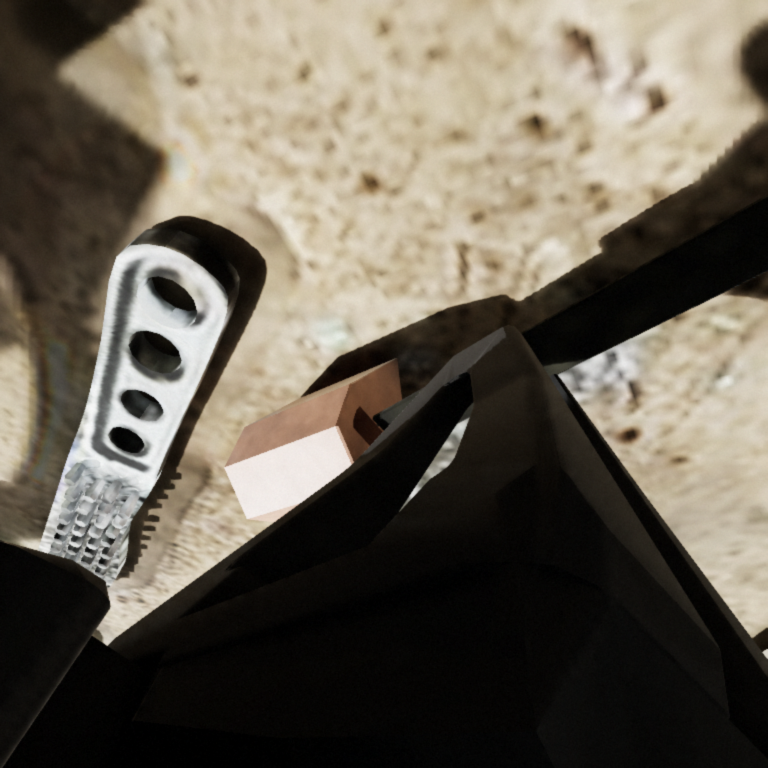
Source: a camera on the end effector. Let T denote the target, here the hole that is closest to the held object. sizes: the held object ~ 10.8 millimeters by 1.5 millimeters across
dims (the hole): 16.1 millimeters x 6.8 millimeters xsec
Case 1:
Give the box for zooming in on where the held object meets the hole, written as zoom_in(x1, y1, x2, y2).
zoom_in(310, 380, 420, 490)
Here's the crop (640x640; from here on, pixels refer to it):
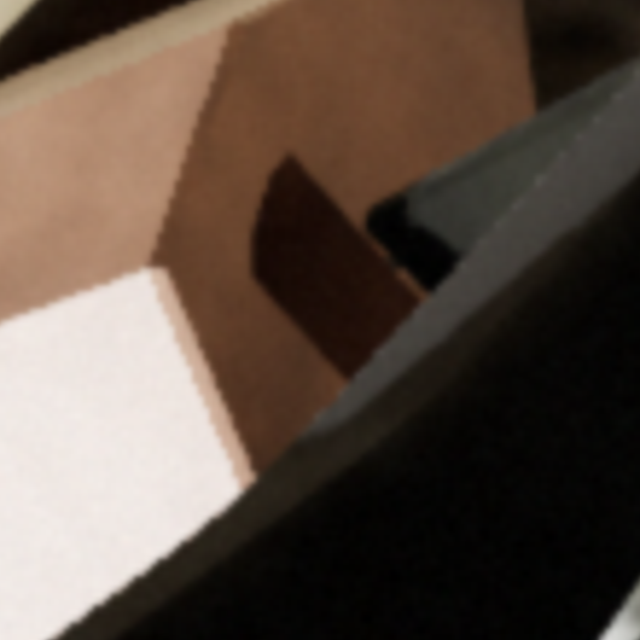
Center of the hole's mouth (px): x=381, y=336
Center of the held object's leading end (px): x=454, y=311
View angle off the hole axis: 57.7°
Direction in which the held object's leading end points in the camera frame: [-0.70, 0.42, 0.58]
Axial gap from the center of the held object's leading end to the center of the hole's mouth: 4.8 mm
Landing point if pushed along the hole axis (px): x=354, y=345
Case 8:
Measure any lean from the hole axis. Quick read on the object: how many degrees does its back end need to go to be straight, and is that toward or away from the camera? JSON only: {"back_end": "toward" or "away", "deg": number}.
{"back_end": "away", "deg": 6.8}
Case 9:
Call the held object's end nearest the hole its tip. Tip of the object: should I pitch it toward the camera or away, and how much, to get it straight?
Toward, 6.8°
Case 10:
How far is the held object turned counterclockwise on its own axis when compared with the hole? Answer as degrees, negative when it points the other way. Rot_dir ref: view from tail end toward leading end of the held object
-6.0
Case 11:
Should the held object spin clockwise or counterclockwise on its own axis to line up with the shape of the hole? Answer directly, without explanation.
Counterclockwise
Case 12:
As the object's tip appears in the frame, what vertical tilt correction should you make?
Tip tilted up
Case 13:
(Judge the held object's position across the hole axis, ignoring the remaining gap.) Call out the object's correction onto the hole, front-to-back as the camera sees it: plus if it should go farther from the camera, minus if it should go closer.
+2.1 mm
